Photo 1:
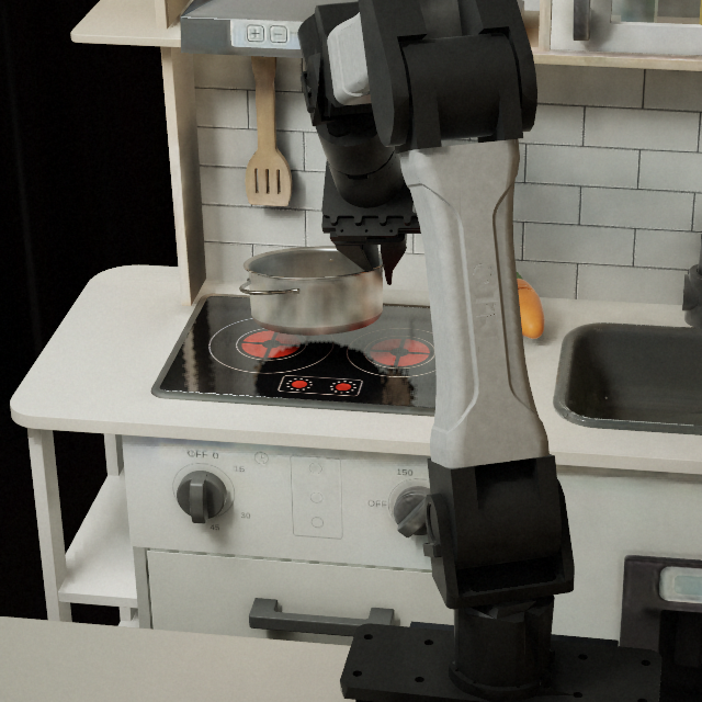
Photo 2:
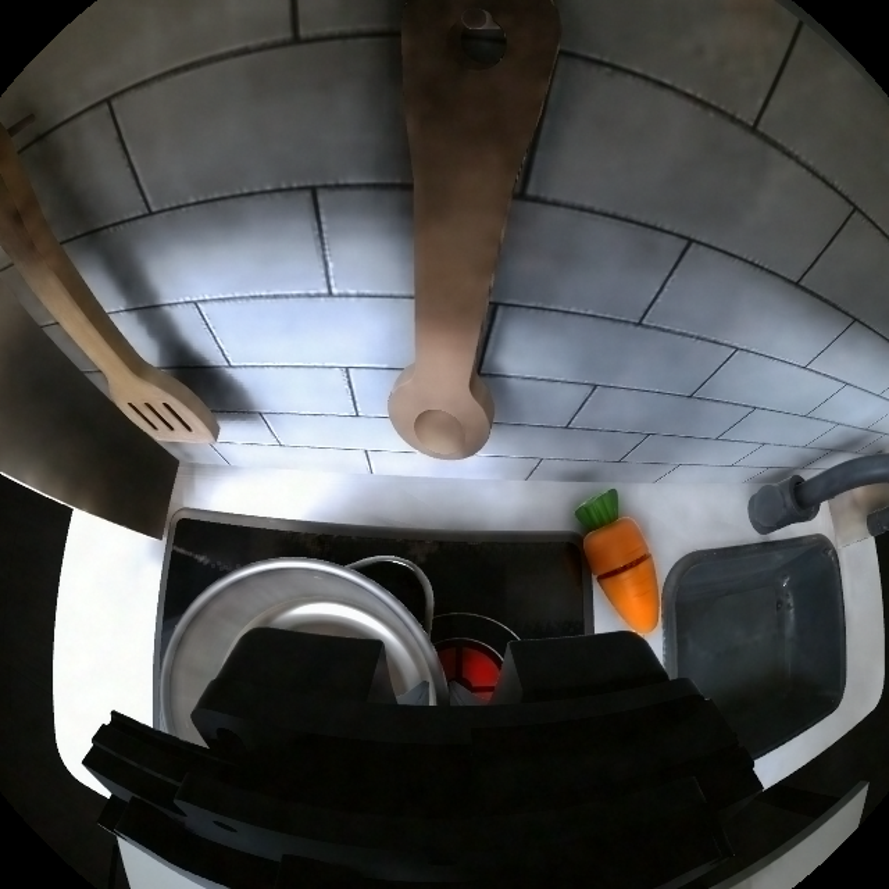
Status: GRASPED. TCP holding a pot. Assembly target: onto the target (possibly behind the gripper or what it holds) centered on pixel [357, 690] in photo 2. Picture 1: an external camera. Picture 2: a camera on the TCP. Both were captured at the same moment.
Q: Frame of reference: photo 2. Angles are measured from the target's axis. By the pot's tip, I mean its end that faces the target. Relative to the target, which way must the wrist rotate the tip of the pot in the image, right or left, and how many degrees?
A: Left, 2.6 degrees

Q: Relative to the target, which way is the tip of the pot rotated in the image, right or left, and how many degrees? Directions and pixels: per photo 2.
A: Right, 2.6 degrees

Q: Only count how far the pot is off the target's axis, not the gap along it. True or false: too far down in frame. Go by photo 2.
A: True

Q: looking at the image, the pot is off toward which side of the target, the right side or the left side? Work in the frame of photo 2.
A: the left side

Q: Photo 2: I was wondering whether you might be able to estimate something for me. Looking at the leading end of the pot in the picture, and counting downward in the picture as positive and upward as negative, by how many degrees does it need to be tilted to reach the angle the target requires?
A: -11.7°
